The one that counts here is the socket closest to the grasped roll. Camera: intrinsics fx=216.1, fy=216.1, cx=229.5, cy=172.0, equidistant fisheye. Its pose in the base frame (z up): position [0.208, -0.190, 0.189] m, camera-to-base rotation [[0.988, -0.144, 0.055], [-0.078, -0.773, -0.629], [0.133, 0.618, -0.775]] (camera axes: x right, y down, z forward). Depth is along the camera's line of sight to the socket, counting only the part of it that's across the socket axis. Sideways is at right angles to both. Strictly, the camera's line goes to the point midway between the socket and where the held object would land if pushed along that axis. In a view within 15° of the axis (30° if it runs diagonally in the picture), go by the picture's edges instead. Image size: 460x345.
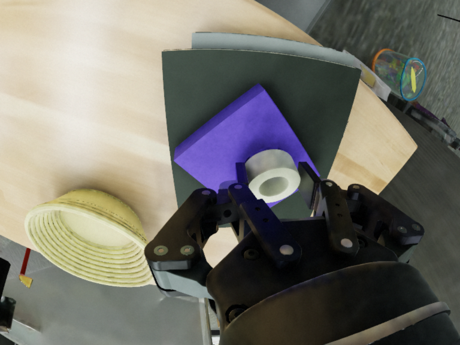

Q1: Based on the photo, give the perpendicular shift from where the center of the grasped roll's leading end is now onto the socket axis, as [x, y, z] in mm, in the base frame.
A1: [2.4, -7.9, 0.0]

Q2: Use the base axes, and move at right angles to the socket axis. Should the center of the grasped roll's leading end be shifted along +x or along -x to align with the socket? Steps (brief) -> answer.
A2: Move right ≈ -0.5 mm, along [0.94, 0.35, 0.00]
Move farther from the camera ≈ 8.3 mm, along [0.35, -0.94, 0.00]
x: -0.5 × 0.94 + 8.3 × 0.35 = 2.4 mm
Final answer: +x

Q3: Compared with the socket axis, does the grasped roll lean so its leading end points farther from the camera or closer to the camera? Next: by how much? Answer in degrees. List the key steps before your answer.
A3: If it were straight, the grasped roll would be seen about 41° from end-on
It's seen about 51° from end-on
Its tail end leans 51 - 41 = 10° farther from the camera, so its leading end points closer to the camera
Final answer: closer, 10°

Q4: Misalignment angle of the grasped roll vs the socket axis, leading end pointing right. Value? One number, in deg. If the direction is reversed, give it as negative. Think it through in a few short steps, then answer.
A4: Leading end at (267, 168)
20 mm back along its center line: (274, 187)
If it were straight, that would be at (274, 184)
The difference has a component of 1.7 px left
At about 1.31 px/mm, that's 1.7 / 1.31 = 1.3 mm
Its tail end leans asin(1.3 / 20) = 4° that way, so its leading end points right
Final answer: 4

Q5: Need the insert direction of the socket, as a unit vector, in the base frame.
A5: [0.00, 0.00, -1.00]

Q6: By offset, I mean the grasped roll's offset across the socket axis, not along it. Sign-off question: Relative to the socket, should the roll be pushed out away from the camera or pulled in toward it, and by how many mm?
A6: Out away from the camera, 8.3 mm

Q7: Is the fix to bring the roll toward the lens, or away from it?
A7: Away from the lens, 8.3 mm.

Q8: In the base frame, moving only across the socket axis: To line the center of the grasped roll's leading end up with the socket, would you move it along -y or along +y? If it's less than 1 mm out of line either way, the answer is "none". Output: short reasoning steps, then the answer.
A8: Move right ≈ -0.5 mm, along [0.94, 0.35, 0.00]
Move farther from the camera ≈ 8.3 mm, along [0.35, -0.94, 0.00]
y: -0.5 × 0.35 + 8.3 × -0.94 = -8.0 mm
Final answer: -y

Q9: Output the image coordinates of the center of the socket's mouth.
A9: (267, 169)

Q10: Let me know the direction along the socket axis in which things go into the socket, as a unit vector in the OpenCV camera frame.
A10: [-0.13, -0.62, 0.78]

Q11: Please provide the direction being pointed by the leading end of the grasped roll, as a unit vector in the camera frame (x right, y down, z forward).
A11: [-0.14, -0.74, 0.65]

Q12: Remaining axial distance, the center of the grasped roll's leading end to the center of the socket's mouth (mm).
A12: 8.1 mm

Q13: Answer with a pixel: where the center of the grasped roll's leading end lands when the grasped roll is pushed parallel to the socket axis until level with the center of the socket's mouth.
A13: (265, 162)

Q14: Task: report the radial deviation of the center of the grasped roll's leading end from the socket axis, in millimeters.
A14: 8.3 mm
